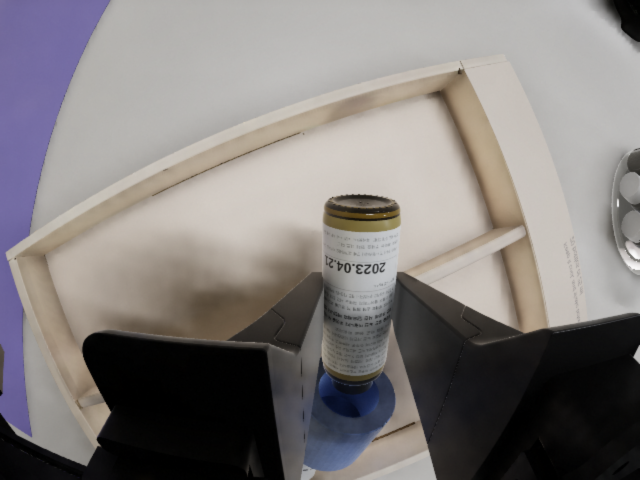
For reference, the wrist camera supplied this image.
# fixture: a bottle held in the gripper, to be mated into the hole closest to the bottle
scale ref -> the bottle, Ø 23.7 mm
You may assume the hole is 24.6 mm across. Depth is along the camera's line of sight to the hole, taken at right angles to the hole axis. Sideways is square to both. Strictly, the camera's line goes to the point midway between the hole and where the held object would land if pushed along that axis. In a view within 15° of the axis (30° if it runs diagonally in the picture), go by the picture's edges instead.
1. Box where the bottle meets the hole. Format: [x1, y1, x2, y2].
[200, 100, 570, 470]
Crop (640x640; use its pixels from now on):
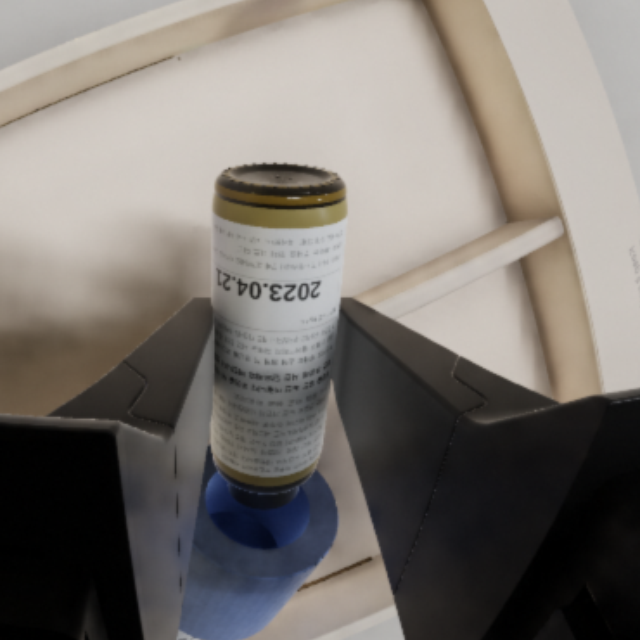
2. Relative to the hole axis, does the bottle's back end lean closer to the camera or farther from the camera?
Farther
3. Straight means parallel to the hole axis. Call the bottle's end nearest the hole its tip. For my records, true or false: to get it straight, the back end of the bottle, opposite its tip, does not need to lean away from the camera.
True
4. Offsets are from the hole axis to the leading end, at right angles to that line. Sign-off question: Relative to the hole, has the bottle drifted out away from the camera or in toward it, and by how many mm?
Out away from the camera, 3 mm
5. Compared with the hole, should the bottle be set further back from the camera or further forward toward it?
Further forward
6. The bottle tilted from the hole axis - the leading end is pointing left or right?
Right
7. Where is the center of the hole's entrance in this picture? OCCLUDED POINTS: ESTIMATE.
(258, 502)
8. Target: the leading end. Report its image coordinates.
(263, 484)
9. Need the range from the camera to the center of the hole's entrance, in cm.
13.2 cm
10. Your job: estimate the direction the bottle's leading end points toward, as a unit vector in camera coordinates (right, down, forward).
[0.00, 0.95, 0.32]
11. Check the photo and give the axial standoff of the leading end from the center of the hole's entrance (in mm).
4 mm
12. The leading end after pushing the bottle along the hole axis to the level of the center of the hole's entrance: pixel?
(258, 493)
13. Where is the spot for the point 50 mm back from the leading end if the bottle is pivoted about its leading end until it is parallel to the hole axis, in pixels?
(341, 315)
